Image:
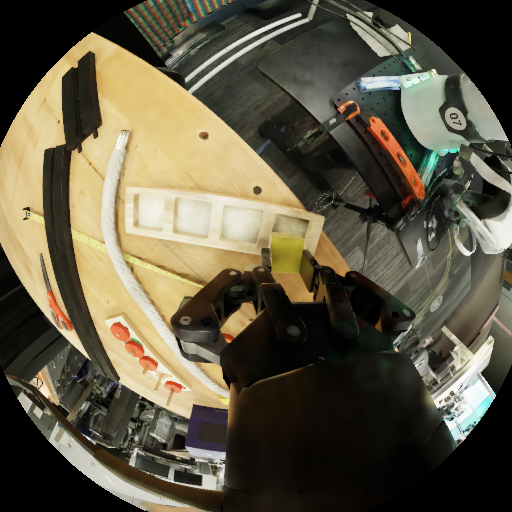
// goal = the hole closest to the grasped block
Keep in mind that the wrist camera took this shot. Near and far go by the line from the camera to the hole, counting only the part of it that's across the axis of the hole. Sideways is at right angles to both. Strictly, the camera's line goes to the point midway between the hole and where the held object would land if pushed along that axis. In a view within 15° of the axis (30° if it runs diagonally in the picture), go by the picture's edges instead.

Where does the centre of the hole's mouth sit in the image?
(290, 235)

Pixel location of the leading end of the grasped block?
(283, 249)

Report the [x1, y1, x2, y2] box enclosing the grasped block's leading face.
[266, 231, 300, 266]

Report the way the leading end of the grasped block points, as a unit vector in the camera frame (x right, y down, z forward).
[-0.03, -0.37, 0.93]

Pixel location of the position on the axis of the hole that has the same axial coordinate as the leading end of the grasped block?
(294, 240)

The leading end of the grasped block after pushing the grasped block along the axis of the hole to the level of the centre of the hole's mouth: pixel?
(280, 243)

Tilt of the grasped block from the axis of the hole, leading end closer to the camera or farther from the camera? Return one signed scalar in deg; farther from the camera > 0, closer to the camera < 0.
0

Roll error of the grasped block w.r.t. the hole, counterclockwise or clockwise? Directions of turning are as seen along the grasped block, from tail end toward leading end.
Counterclockwise

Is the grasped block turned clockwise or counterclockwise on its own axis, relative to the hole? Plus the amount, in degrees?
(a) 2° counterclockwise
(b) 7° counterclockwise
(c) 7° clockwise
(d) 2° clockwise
b

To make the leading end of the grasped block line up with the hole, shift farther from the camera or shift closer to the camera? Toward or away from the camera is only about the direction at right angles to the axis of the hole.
Closer

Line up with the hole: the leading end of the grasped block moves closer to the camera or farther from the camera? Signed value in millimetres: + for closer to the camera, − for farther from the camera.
+2.7

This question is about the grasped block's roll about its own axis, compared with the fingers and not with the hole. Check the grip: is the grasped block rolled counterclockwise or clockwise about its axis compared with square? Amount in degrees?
Clockwise, 2°
